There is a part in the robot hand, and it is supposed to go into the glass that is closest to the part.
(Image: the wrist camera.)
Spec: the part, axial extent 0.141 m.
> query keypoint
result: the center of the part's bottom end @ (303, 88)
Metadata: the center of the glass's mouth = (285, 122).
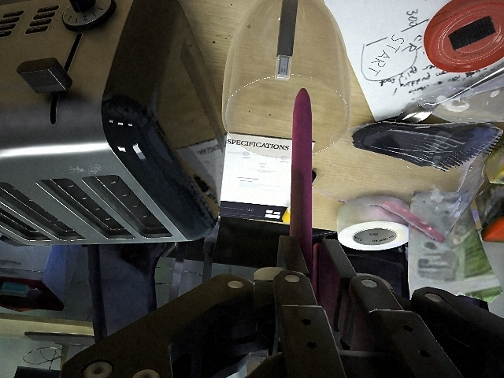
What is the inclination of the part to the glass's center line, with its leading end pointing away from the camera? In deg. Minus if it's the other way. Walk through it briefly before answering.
If it were straight, the part would be seen about 45° from end-on
It's seen about 50° from end-on
Its rear end leans 50 - 45 = 5° away from the camera, so its leading end points towards the camera
Answer: -5
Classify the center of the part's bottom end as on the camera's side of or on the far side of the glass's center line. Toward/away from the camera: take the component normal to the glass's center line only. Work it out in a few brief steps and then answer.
Leading end at (303, 88), glass at (285, 122)
Gap along the axis ≈ 2.7 mm
Pushed straight in, it lands at (303, 85)
Its miss has a component of 37.0 px towards the camera
Scale that way ≈ 1.2 px/mm
Offset = 37.0 / 1.2 = 30.8 mm
Answer: camera's side
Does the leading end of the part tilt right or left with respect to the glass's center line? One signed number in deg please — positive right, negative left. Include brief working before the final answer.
Leading end at (303, 88)
50 mm back along its center line: (302, 170)
If it were straight, that would be at (304, 165)
The difference has a component of 1.7 px left
At about 2.1 px/mm, that's 1.7 / 2.1 = 0.8 mm
Its rear end leans asin(0.8 / 50) = 1° that way, so its leading end points right
Answer: 1
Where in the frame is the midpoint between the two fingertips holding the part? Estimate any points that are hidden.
(306, 258)
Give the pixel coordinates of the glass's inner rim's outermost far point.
(286, 157)
